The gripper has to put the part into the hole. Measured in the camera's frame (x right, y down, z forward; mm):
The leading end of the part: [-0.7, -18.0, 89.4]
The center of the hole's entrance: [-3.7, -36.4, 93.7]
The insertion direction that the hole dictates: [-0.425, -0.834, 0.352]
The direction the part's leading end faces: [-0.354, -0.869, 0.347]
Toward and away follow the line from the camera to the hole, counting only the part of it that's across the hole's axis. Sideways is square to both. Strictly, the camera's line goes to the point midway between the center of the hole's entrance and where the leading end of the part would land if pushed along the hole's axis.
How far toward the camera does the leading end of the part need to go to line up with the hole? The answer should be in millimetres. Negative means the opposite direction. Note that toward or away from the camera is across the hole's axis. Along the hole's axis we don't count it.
1.4
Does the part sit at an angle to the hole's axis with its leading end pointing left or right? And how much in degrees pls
Right, 5 degrees
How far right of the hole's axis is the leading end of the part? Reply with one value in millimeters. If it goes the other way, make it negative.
-5.9
